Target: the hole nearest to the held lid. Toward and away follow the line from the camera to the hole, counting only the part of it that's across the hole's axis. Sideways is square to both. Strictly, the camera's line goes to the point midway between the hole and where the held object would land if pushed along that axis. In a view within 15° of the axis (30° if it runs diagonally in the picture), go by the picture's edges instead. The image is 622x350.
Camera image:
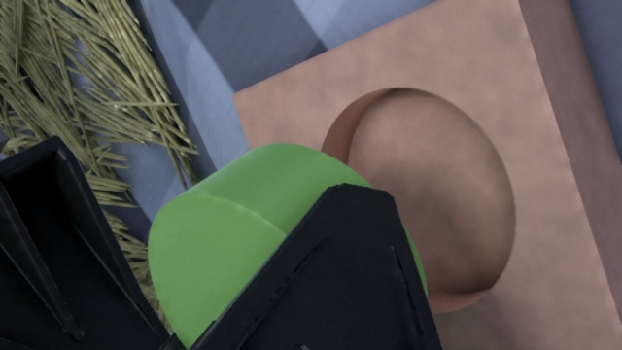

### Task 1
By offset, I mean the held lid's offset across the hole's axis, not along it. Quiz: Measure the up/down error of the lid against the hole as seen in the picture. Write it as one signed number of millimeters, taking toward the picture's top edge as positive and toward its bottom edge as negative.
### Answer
-2.2 mm

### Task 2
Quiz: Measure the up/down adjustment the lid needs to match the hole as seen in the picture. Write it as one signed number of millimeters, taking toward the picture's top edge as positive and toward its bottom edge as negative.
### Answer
+2.2 mm

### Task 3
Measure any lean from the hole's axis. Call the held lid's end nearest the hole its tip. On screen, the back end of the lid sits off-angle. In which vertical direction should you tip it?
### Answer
Up
